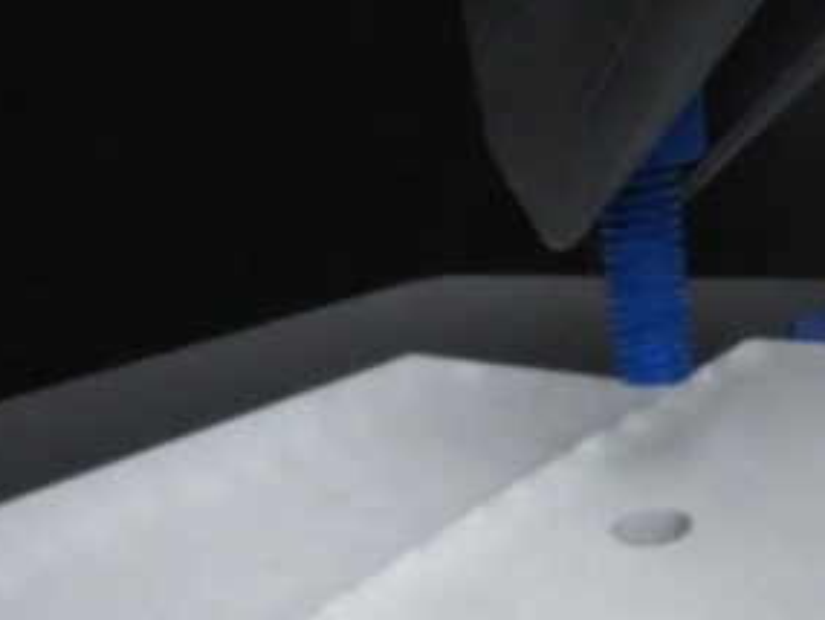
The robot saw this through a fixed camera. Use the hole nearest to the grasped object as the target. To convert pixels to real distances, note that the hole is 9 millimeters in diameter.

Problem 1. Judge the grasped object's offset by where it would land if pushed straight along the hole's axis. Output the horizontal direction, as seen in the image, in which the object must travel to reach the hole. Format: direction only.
left

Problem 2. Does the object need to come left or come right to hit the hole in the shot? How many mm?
Left, 1.7 mm

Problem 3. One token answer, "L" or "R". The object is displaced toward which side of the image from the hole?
R
